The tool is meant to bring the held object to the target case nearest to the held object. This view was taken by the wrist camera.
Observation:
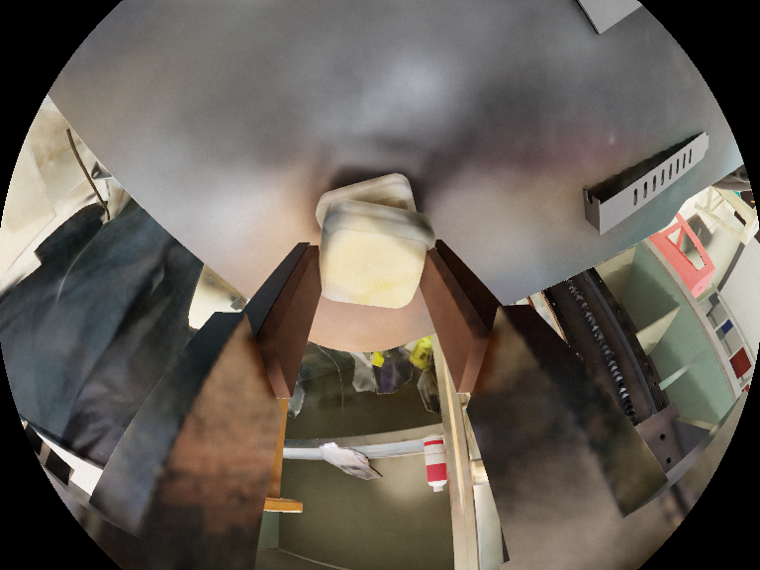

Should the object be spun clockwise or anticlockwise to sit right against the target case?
anticlockwise
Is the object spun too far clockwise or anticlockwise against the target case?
clockwise
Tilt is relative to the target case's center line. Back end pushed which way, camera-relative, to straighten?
Away from the camera.
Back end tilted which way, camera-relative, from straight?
Toward the camera.
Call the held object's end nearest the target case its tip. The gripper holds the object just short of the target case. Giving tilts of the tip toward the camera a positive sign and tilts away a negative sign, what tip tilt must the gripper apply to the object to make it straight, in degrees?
+2.5°
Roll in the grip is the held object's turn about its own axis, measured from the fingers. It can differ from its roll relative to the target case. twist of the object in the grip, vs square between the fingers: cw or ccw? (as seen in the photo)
cw
